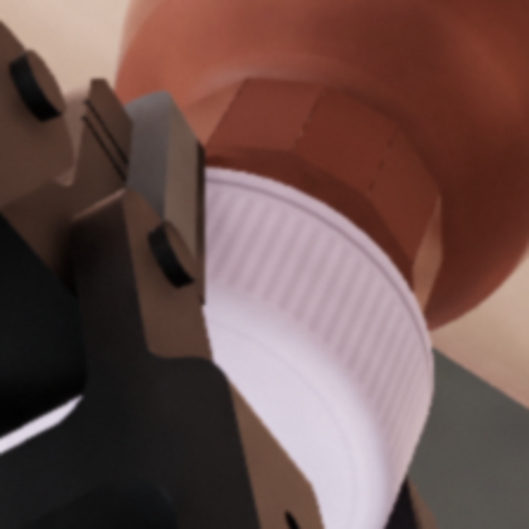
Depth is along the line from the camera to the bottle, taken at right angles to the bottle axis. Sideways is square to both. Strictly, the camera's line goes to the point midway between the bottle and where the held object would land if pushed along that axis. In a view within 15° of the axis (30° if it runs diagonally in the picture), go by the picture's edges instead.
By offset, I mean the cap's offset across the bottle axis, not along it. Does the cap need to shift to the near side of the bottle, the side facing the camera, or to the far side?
far
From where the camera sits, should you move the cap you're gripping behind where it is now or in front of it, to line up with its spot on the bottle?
Behind
